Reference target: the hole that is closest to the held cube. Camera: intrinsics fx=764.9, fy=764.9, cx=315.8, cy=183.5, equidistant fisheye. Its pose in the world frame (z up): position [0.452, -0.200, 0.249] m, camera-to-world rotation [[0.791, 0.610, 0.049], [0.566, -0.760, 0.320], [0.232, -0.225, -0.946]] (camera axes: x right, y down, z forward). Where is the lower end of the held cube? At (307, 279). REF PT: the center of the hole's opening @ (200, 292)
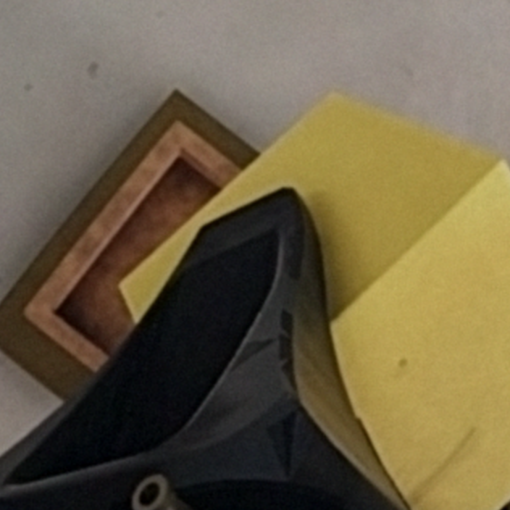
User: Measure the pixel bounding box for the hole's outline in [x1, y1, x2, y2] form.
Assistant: [49, 146, 345, 442]

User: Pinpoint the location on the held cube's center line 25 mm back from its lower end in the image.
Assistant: (357, 328)

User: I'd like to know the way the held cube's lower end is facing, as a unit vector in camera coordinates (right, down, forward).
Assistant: [-0.40, -0.27, 0.88]

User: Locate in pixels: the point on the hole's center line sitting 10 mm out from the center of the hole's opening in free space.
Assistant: (203, 289)

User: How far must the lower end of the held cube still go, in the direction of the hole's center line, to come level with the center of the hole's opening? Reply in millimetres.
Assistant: Hard to tell from nearly end-on: probably 47 to 70 mm. A side view would help.

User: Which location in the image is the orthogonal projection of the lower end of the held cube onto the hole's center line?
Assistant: (220, 271)

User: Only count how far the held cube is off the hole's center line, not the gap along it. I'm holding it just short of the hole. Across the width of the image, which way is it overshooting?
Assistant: To the right.

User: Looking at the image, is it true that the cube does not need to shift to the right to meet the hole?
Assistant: Yes

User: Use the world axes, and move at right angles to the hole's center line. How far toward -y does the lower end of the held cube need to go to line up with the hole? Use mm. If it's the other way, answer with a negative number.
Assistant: 10

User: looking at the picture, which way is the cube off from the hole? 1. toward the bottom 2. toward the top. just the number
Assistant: 1

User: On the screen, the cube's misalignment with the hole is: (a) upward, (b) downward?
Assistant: (b) downward

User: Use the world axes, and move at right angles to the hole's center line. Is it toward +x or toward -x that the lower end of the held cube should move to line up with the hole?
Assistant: -x

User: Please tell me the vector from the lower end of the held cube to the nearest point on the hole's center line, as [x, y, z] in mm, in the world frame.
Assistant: [-16.4, -10.3, 0.0]

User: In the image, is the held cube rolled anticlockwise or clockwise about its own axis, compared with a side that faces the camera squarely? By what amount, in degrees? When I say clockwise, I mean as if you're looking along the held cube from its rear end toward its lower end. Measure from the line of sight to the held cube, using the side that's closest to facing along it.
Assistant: 4 deg clockwise

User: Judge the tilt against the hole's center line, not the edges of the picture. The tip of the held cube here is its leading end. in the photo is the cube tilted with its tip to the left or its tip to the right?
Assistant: left

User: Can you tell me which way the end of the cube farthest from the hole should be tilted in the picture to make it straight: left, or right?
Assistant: Left

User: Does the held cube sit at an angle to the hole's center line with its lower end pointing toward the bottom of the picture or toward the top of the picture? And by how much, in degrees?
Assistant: 28 deg up

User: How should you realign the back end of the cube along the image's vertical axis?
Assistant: Tilt it up

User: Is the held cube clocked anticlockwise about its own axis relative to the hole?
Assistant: no

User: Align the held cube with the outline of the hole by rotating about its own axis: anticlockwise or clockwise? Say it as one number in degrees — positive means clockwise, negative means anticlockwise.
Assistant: -8

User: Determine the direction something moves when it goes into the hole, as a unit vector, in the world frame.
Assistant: [0.00, 0.00, -1.00]
